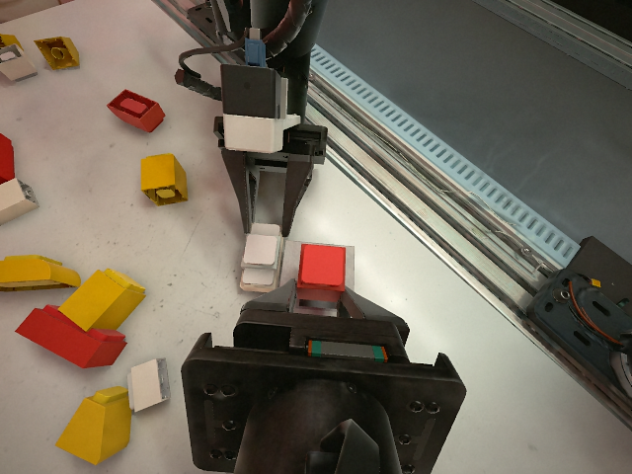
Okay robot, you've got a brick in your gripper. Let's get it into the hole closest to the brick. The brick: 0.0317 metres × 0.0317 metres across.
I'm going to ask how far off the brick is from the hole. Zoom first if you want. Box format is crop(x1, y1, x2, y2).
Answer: crop(260, 220, 360, 320)
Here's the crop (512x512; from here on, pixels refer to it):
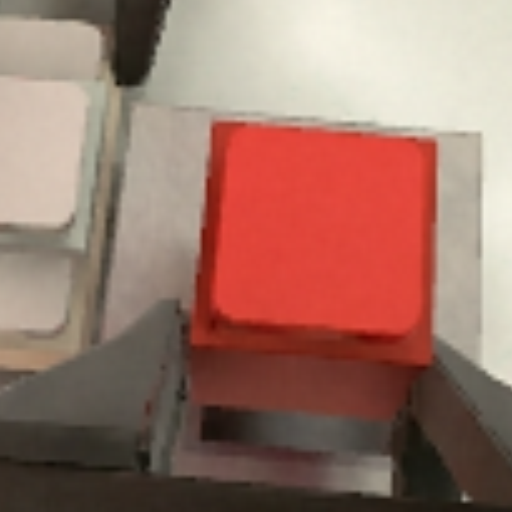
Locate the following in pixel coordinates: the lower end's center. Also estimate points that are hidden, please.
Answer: (298, 312)
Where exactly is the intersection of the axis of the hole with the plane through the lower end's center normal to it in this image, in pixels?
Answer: (307, 331)
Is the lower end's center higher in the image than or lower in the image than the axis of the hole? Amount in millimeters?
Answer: 3.1 mm higher
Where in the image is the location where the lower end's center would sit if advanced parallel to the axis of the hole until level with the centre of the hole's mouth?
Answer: (294, 330)
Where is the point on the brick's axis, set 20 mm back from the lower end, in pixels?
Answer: (308, 276)
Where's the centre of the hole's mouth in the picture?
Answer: (302, 348)
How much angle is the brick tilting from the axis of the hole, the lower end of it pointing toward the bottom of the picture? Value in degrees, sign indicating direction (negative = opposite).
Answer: 2
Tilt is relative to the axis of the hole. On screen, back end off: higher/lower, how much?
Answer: Higher, 2°
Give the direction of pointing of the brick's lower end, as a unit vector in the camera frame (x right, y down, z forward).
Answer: [-0.06, 0.42, 0.91]
